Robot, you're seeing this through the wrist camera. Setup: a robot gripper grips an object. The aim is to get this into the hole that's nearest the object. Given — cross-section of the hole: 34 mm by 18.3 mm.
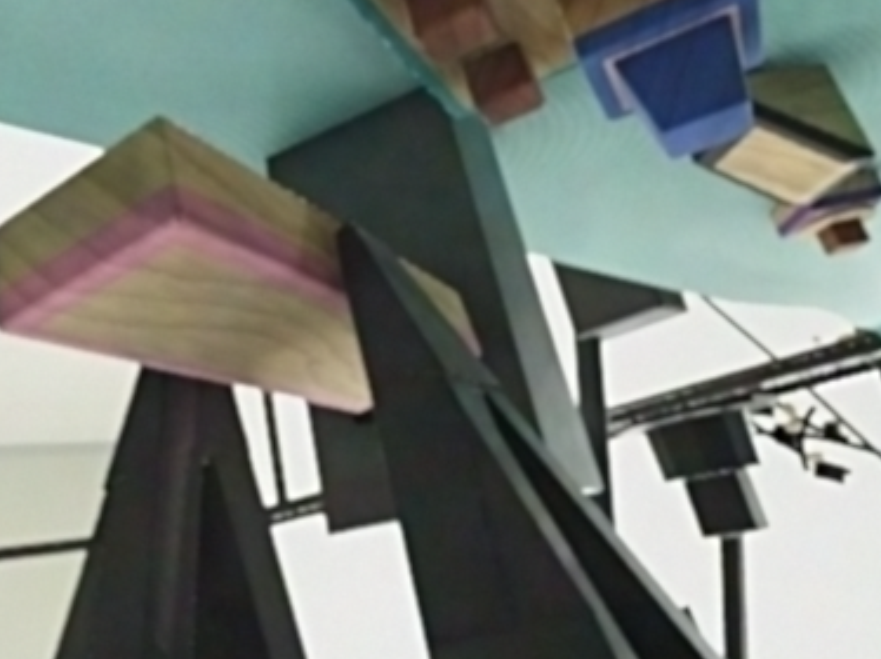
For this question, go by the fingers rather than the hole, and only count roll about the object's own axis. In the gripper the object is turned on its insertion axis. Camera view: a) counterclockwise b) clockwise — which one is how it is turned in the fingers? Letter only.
a
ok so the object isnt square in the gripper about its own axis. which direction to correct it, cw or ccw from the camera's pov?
cw
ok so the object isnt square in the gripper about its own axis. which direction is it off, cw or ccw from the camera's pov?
ccw
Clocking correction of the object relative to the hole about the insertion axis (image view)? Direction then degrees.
CW 7 deg
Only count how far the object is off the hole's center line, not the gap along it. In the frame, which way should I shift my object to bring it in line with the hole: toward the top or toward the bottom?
bottom
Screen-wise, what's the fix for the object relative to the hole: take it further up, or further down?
Take it further down on the screen.
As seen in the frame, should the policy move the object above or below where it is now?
Below
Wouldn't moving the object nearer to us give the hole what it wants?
No
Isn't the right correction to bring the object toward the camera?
No
